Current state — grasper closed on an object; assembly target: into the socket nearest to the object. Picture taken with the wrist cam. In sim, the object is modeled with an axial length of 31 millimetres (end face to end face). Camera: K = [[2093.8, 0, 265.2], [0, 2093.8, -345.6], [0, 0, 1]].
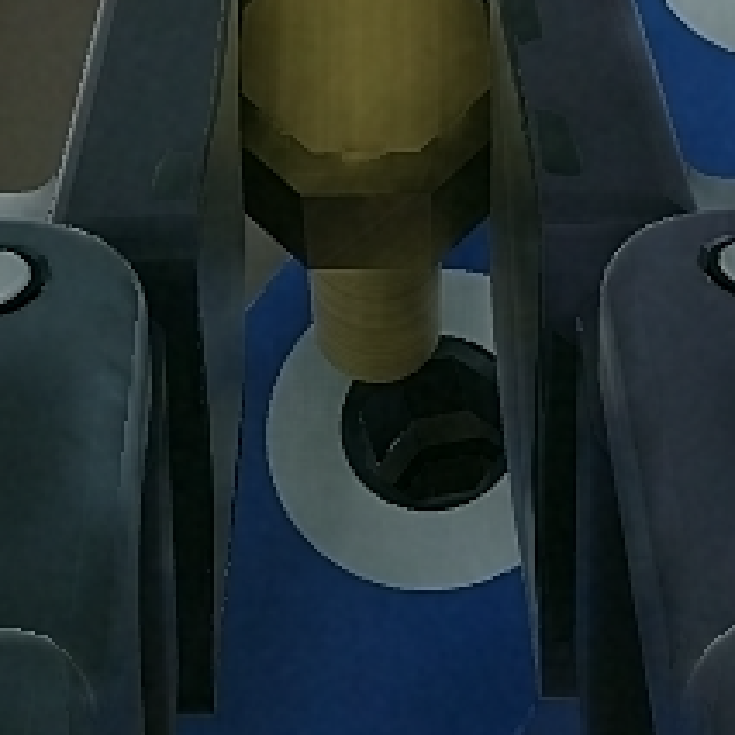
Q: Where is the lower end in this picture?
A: x=378, y=338
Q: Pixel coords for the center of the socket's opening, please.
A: x=430, y=419
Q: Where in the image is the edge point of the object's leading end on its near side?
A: x=393, y=392
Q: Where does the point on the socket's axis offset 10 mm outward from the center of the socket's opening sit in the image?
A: x=406, y=338
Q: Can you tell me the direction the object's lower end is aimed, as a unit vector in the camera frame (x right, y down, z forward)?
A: [0.06, 0.73, 0.69]
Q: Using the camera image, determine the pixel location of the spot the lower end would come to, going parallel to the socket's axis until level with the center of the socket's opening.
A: x=384, y=359
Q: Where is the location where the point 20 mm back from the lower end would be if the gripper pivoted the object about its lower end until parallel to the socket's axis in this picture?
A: x=322, y=160
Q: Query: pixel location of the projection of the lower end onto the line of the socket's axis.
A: x=424, y=399
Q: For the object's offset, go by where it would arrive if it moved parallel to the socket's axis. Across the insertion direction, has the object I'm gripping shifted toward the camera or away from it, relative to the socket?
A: It has shifted away from the camera.
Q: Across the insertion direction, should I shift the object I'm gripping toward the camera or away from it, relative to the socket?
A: I should shift it toward the camera.
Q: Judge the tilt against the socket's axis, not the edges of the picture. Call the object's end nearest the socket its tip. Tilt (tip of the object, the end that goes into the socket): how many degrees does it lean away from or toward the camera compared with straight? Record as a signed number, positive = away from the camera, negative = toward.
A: 3°
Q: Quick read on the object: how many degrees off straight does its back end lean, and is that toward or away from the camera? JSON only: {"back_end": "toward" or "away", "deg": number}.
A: {"back_end": "toward", "deg": 3}
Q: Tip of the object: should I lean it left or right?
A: Right.
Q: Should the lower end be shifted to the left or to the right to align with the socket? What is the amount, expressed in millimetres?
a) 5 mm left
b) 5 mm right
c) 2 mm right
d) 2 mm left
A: c
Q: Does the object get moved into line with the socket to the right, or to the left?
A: right
